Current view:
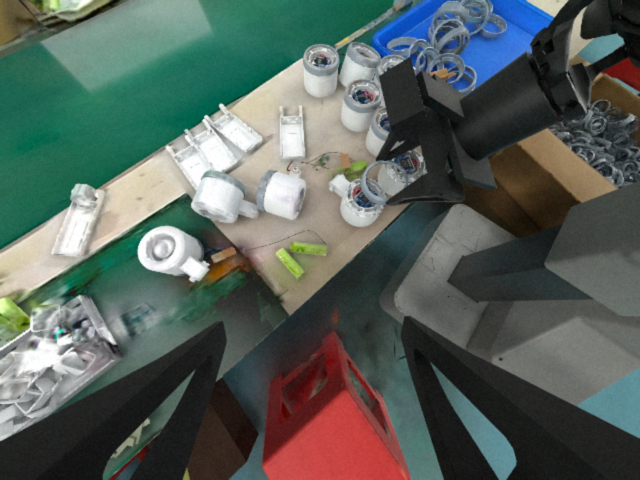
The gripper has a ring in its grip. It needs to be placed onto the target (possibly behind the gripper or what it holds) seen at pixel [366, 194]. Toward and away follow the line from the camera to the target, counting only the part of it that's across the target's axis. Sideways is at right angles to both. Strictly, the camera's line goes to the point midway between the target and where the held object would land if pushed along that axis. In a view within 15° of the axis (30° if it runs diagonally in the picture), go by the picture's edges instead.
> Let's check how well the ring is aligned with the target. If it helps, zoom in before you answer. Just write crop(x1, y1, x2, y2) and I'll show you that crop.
crop(320, 140, 440, 260)
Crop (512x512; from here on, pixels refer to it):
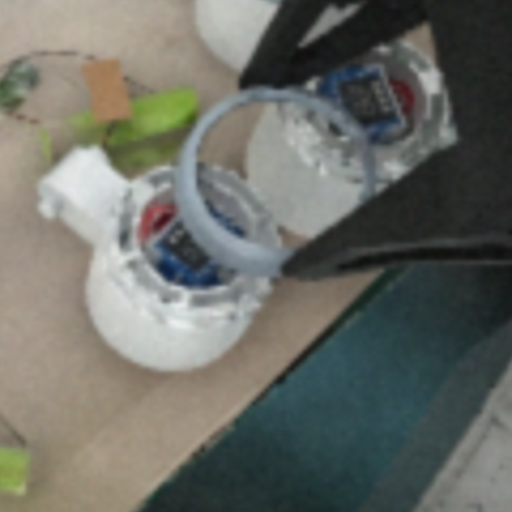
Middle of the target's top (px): [196, 234]
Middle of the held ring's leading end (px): [272, 186]
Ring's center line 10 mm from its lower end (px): [278, 171]
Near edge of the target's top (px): [161, 301]
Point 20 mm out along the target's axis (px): [212, 201]

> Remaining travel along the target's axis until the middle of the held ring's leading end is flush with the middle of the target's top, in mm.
Unclear from this far: probably 0 to 30 mm. A closer look would help.
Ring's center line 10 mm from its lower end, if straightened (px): [282, 168]
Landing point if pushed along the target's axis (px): [265, 197]

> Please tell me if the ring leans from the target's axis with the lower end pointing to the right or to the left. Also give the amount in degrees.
Right, 3°

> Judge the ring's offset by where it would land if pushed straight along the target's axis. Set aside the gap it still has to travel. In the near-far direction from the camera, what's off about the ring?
It's too far from the camera.

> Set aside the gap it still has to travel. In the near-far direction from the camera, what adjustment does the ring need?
Move it nearer the camera.
